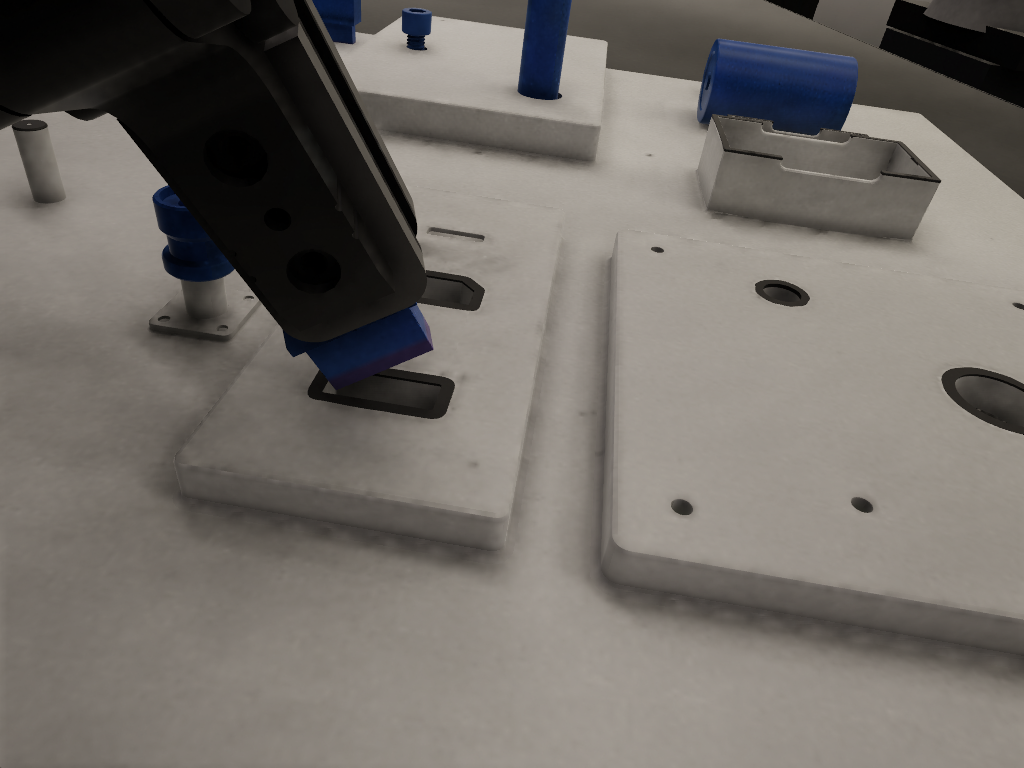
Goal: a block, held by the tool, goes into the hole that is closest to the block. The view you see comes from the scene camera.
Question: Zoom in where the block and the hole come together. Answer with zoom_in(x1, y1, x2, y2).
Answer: zoom_in(280, 290, 500, 510)
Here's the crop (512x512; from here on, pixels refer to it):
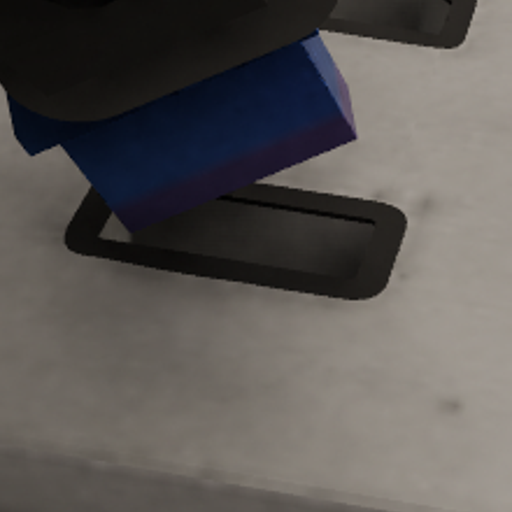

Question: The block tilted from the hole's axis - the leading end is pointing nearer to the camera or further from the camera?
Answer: Further

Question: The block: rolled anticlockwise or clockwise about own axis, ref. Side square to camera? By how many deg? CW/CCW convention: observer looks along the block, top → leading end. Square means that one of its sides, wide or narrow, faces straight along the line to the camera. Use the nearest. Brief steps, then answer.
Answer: Across its leading end, its midline runs from (129, 206) to (353, 112)
Square to the camera, that would run from (134, 227) to (344, 93)
So it's rolled about 17° clockwise
Final answer: 17 degrees clockwise

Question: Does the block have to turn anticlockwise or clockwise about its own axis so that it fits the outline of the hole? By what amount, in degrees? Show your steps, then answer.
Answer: Across its leading end, its midline runs from (129, 206) to (353, 112)
Matched to the hole, that would run from (135, 180) to (351, 138)
So it's rolled about 18° anticlockwise
Final answer: 18 degrees clockwise

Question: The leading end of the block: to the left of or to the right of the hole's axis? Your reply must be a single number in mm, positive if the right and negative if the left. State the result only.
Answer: 0.2

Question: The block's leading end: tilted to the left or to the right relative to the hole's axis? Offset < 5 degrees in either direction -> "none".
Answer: Right

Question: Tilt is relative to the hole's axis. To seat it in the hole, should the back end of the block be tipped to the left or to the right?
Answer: right
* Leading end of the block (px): (241, 159)
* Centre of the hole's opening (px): (238, 228)
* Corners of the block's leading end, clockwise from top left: (129, 178), (348, 86), (358, 139), (130, 235)
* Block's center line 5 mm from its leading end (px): (208, 110)
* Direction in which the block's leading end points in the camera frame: [0.34, 0.67, 0.66]
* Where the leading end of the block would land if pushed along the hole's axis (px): (241, 225)
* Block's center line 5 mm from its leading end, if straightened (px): (240, 102)
